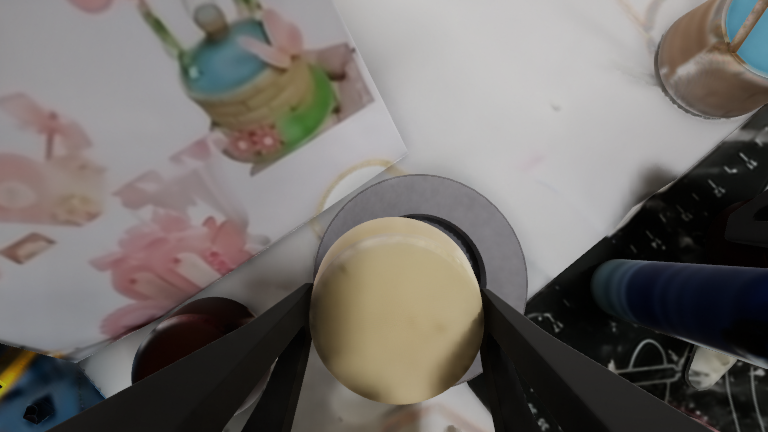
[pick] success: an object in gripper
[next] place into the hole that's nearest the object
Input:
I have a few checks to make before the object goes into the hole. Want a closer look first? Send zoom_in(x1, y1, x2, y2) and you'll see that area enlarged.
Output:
zoom_in(230, 110, 550, 430)
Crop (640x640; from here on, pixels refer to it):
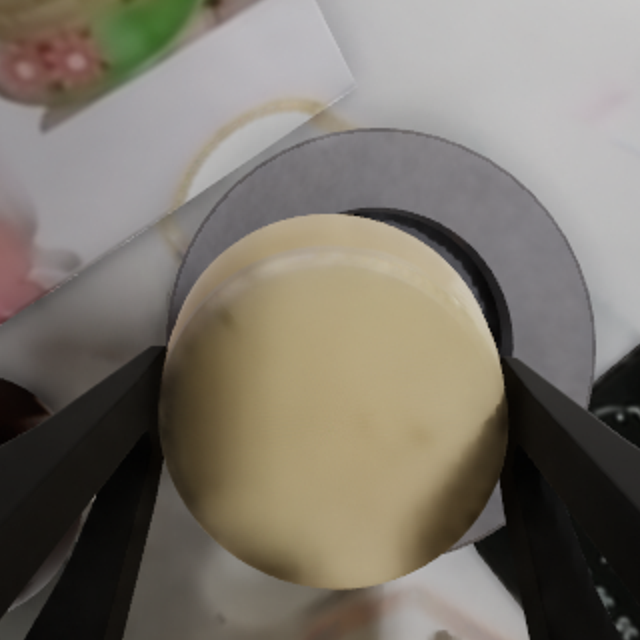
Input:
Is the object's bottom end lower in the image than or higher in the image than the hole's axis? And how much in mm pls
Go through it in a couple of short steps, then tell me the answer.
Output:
Leading end at (330, 373), hole at (378, 337)
Gap along the axis ≈ 34.2 mm
Pushed straight in, it lands at (330, 354)
Its miss has a component of 16.9 px down in the image
Scale that way ≈ 3.99 px/mm
Offset = 16.9 / 3.99 = 4.2 mm
So: lower, 4.2 mm
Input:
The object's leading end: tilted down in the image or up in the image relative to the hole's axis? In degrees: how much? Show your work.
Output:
Leading end at (330, 373)
20 mm back along its center line: (330, 409)
If it were straight, that would be at (330, 390)
The difference has a component of 19.2 px down in the image
At about 6.0 px/mm, that's 19.2 / 6.0 = 3.2 mm
Its rear end leans asin(3.2 / 20) = 9° that way, so its leading end points up in the image
So: up, 9 degrees
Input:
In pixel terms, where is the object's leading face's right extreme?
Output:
(495, 374)
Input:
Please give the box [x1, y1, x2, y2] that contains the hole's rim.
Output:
[246, 207, 513, 473]
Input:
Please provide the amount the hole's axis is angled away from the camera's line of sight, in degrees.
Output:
6 degrees
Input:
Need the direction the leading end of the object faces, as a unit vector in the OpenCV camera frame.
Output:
[0.04, -0.05, 1.00]
